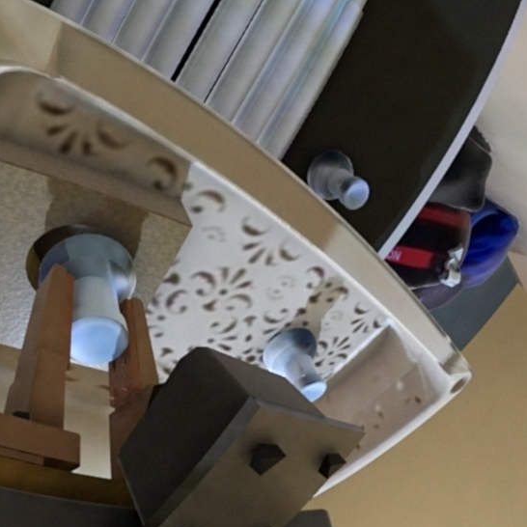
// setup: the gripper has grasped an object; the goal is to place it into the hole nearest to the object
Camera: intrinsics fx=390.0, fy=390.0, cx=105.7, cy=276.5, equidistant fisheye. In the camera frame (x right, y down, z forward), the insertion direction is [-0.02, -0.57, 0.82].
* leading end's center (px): (87, 276)
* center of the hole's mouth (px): (75, 269)
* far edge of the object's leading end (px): (84, 312)
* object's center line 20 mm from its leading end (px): (91, 312)
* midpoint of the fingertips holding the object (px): (90, 297)
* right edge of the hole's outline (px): (126, 272)
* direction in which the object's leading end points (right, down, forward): [-0.11, -0.57, 0.82]
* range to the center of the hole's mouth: 14.4 cm
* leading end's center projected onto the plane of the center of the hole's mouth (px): (87, 264)
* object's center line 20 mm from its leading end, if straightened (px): (86, 312)

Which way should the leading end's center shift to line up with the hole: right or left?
left

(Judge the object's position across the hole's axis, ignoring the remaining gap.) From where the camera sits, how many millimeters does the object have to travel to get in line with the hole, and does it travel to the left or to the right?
4.1 mm, to the left

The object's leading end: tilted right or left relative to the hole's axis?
left

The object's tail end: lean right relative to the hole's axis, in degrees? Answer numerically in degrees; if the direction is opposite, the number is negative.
5

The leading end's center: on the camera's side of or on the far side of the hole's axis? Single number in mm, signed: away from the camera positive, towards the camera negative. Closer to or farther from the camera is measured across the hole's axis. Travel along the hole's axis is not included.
-2.5

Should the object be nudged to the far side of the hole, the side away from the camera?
Yes

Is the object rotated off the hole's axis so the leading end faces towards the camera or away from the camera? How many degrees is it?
1° away
